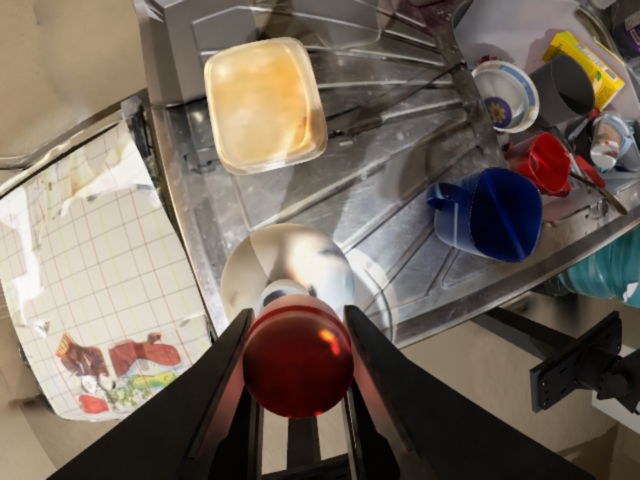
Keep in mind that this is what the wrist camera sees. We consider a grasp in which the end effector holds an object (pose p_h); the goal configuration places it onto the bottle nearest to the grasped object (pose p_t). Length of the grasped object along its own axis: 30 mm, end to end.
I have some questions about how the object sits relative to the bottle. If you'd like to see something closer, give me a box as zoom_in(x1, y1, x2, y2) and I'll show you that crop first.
zoom_in(210, 230, 400, 420)
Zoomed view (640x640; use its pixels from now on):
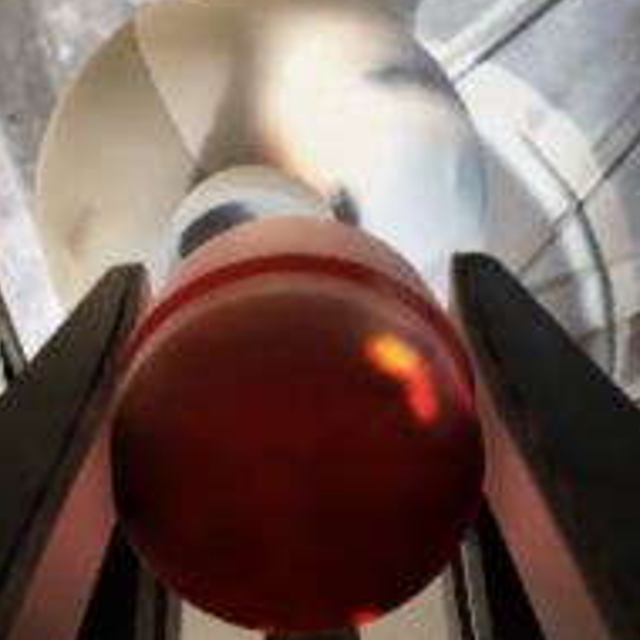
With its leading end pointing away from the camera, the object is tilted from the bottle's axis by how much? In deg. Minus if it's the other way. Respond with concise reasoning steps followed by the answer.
If it were straight, the object would be seen about 19° from end-on
It's seen about 15° from end-on
Its rear end leans 19 - 15 = 4° towards the camera, so its leading end points away from the camera
Answer: +4
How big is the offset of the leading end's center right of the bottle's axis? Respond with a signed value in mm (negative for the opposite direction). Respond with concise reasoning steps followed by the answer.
Leading end at [296, 364], bottle at [250, 281]
Gap along the axis ≈ 28.4 mm
Pushed straight on, it lands at [296, 282]
Its miss has a component of 46.8 px right
Scale that way ≈ 8.62 px/mm
Offset = 46.8 / 8.62 = 5.4 mm
Answer: +5.4
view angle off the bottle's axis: 15°
